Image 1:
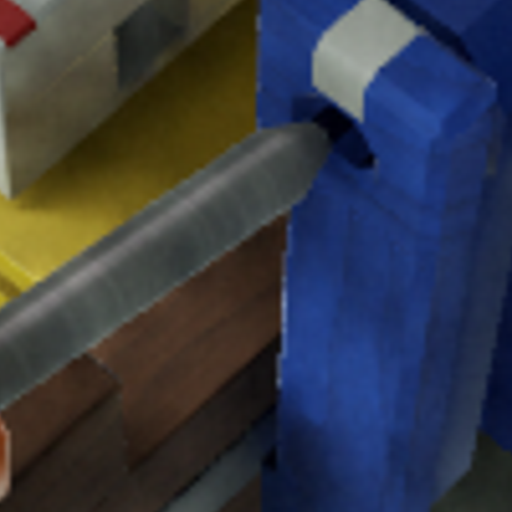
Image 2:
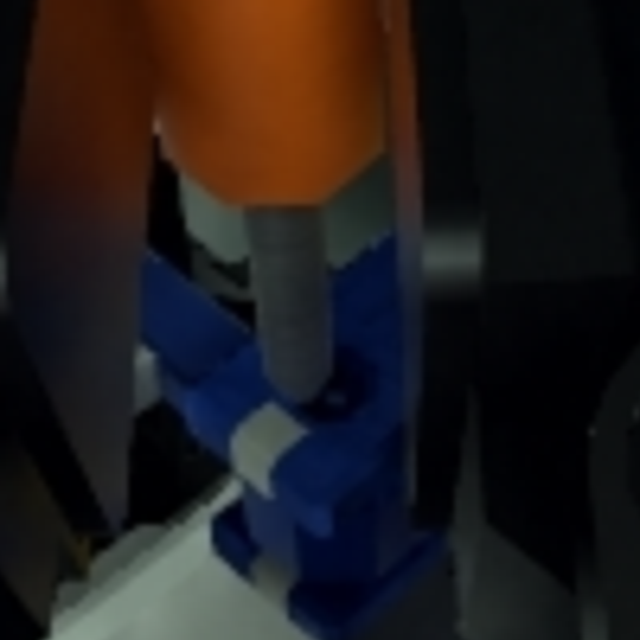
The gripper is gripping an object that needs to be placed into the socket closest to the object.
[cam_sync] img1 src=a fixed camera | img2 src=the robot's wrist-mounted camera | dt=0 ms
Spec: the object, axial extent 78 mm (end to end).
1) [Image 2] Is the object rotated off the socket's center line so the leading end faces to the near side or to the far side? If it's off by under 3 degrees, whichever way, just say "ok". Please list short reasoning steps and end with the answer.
If it were straight, the object would be seen about 37° from end-on
It's seen about 31° from end-on
Its back end leans 37 - 31 = 6° to the near side, so its leading end points to the far side
Final answer: Far side
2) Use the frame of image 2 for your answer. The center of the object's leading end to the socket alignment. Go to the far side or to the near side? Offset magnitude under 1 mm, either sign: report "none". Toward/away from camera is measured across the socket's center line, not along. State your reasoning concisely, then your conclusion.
Image 2: leading end at (300, 388), socket at (329, 384)
Image 1: leading end at (319, 136), socket at (334, 141)
Let g be the gap along the axis, d the offset away from image 2's camera, and s the offset to the right in image 2
s ≈ -2.6 mm
In image 2 it looks -0.2 mm out along the axis: 0.61 g + 0.8 d + 0.01 s = -0.2
In image 1 it looks 0.6 mm out along the axis: 0.9 g + 0.13 d + 0.42 s = 0.6
Solving: g = 2.1 mm, d = -1.9 mm
Final answer: Far side
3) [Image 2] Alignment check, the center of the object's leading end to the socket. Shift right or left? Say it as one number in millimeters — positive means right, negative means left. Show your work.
Leading end at (300, 388), socket at (329, 384)
Gap along the axis ≈ 2.1 mm
Pushed straight in, it lands at (301, 402)
Its miss has a component of 28.5 px left
Scale that way ≈ 11.14 px/mm
Offset = 28.5 / 11.14 = 2.6 mm
Final answer: 2.6
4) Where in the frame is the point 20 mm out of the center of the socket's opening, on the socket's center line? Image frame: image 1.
(149, 306)
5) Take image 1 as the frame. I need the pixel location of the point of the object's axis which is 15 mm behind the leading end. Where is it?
(167, 242)
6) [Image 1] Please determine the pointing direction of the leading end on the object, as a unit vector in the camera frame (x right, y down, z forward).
[0.77, -0.57, 0.29]
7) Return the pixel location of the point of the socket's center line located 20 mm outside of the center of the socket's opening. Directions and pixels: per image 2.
(319, 234)
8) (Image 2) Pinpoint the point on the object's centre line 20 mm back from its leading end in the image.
(288, 258)
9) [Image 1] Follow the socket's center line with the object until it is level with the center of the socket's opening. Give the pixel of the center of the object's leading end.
(339, 119)
